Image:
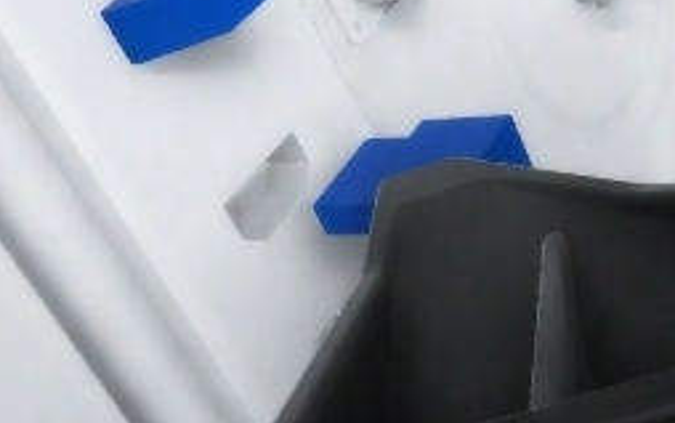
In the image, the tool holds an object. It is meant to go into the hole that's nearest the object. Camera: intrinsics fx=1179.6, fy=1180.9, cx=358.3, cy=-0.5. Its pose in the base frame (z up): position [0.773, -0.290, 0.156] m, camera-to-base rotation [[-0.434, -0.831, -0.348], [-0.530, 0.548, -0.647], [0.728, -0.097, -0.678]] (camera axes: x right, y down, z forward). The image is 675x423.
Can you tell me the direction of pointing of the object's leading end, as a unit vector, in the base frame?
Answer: [0.03, 0.08, -1.00]
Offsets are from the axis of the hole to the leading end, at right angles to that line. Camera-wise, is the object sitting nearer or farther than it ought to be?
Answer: farther
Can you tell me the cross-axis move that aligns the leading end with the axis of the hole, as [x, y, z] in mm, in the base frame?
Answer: [3.5, 4.2, 0.0]
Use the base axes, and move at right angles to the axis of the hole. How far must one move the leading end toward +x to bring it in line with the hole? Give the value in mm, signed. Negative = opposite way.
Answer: 3.5
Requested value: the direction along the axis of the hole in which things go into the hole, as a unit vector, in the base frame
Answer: [0.00, 0.00, -1.00]
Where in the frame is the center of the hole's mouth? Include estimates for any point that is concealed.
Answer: [274, 192]
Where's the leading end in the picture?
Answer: [350, 192]
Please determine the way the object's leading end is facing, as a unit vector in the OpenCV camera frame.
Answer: [-0.78, 0.11, 0.61]
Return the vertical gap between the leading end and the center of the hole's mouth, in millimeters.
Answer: 11.6
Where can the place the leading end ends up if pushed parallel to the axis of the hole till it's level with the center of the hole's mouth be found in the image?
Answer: [298, 191]
